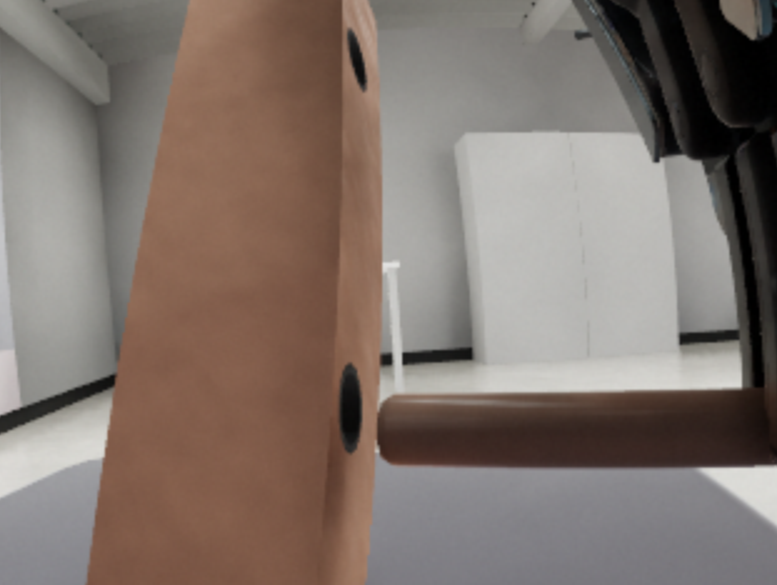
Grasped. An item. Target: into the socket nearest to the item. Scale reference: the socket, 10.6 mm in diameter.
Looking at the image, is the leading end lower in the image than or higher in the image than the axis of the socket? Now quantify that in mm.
Lower, 3 mm
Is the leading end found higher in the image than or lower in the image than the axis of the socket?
Lower
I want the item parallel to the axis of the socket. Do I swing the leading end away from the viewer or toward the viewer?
Toward
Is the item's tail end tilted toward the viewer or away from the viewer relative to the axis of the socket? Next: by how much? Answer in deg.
Toward, 3 degrees
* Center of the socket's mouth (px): (351, 408)
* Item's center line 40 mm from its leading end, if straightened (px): (684, 423)
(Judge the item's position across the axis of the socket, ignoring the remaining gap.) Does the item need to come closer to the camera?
No.
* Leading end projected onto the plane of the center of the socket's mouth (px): (343, 429)
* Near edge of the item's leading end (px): (374, 430)
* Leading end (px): (384, 429)
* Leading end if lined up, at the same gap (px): (390, 407)
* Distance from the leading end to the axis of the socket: 5 mm
